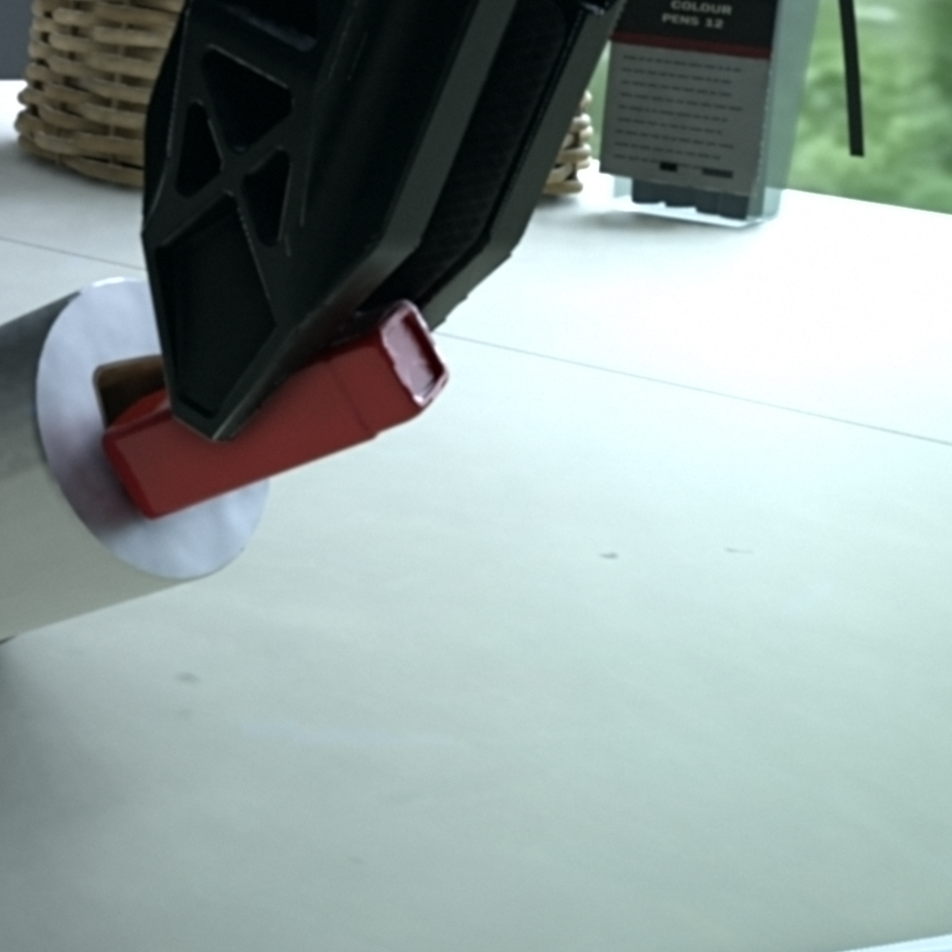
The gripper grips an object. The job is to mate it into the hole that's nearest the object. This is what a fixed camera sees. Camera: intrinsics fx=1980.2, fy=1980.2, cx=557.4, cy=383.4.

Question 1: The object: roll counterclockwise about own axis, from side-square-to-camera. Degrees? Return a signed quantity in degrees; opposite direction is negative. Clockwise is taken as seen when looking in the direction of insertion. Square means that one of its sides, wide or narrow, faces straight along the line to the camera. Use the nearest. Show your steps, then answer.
Across its leading end, its midline runs from (120, 415) to (173, 502)
Square to the camera, that would run from (127, 410) to (166, 507)
So it's rolled about 15° counterclockwise
=> 15
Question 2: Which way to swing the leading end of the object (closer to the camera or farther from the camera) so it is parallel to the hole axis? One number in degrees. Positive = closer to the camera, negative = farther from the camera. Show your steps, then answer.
If it were straight, the object would be seen about 45° from end-on
It's seen about 51° from end-on
Its back end leans 51 - 45 = 6° farther from the camera, so its leading end points closer to the camera
=> -6
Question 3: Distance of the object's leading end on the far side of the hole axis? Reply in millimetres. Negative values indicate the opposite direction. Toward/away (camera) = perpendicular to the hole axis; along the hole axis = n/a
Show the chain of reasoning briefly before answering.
Leading end at (146, 459), hole at (160, 427)
Gap along the axis ≈ 1.2 mm
Pushed straight in, it lands at (139, 462)
Its miss has a component of 32.6 px closer to the camera
Scale that way ≈ 6.76 px/mm
Offset = 32.6 / 6.76 = 4.8 mm
=> -4.8
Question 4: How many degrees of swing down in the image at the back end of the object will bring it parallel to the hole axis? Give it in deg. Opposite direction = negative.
1
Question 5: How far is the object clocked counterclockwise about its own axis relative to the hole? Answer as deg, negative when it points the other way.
21
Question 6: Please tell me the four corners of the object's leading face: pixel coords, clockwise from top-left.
(93, 439), (145, 392), (196, 478), (148, 528)
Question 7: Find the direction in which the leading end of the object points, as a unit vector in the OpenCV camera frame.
[-0.84, 0.31, 0.45]
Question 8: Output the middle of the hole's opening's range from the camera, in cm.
21.7 cm
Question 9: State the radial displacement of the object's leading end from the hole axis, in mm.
5.5
